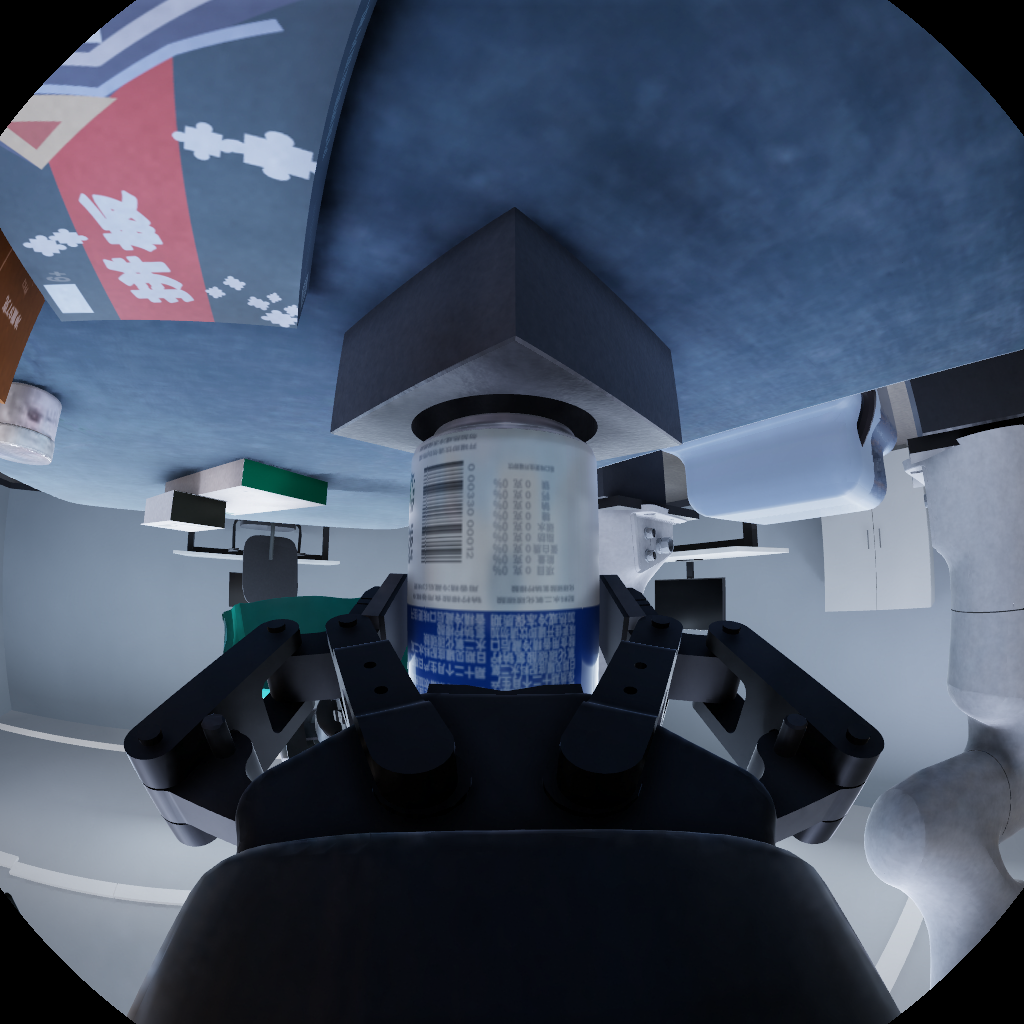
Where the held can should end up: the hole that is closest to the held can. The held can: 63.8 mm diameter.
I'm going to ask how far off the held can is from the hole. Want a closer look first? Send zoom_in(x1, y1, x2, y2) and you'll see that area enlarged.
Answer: zoom_in(250, 300, 670, 720)
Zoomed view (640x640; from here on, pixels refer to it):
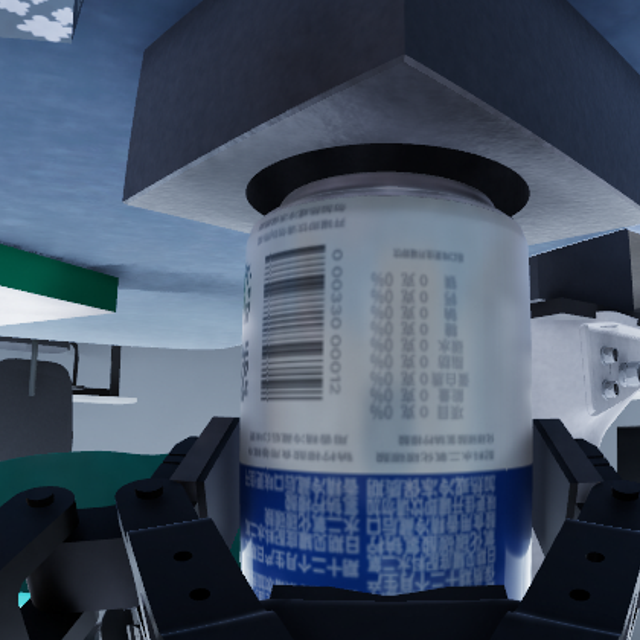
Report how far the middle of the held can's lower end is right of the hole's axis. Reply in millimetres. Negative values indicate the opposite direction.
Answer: -0.1
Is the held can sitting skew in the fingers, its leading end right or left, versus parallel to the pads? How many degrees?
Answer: 0.0°
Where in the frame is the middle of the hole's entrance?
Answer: (387, 200)
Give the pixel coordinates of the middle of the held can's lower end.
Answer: (387, 208)
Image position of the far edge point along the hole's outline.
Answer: (387, 239)
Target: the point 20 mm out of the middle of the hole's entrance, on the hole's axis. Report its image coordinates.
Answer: (387, 283)
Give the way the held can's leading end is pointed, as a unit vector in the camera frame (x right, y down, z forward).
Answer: [0.00, -0.99, 0.15]
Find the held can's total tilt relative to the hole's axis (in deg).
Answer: 0.3°
